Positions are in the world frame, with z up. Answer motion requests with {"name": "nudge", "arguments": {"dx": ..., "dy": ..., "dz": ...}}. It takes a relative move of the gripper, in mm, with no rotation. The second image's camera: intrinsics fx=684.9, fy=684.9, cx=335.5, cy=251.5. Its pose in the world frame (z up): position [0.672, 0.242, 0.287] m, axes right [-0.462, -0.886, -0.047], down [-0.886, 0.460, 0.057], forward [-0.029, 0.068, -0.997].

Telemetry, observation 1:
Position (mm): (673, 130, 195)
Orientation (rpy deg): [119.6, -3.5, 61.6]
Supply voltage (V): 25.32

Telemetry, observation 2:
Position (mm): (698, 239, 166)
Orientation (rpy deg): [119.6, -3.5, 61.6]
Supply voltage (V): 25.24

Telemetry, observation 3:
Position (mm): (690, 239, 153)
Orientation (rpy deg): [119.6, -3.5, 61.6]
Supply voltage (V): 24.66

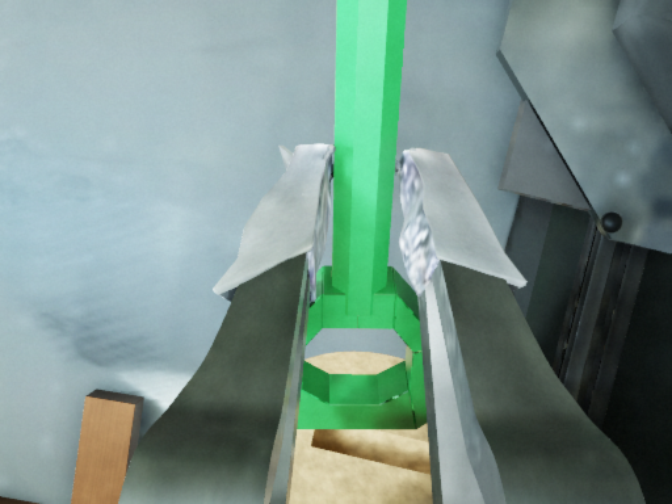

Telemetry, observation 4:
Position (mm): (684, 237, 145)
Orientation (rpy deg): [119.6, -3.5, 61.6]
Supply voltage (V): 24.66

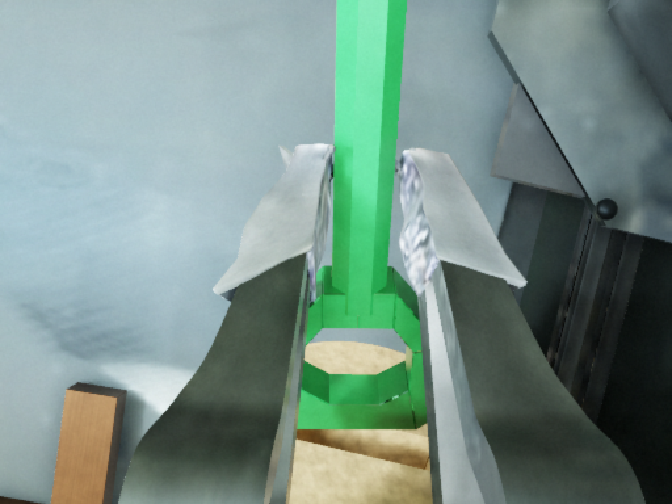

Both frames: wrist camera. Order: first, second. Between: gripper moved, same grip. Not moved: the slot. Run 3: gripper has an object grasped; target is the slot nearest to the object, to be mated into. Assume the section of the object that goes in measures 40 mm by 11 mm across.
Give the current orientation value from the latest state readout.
[119.6, -3.5, 61.6]
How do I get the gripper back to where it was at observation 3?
{"name": "nudge", "arguments": {"dx": 6, "dy": 2, "dz": 8}}
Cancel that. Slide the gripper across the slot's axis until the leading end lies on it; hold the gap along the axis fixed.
{"name": "nudge", "arguments": {"dx": 0, "dy": -7, "dz": -8}}
